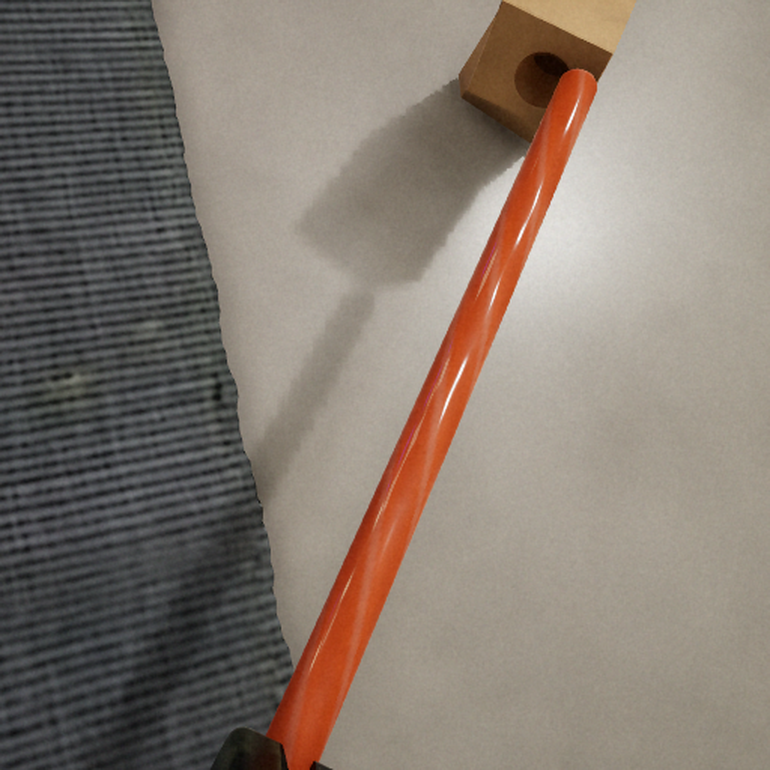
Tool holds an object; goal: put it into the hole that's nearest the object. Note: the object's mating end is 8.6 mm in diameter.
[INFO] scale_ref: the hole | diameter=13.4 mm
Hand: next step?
Tilt the object's back end 13° towards the camera, pivoting on its leading end. Shift the object 7.8 mm left and 5.7 mm away from the camera. Then guide it straight in.

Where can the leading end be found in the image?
(578, 84)

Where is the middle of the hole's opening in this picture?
(542, 80)

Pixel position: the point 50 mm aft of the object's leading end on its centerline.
(506, 252)

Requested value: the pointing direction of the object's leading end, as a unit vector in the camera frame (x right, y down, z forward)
[0.39, -0.82, 0.41]

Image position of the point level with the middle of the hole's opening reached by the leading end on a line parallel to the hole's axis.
(583, 73)
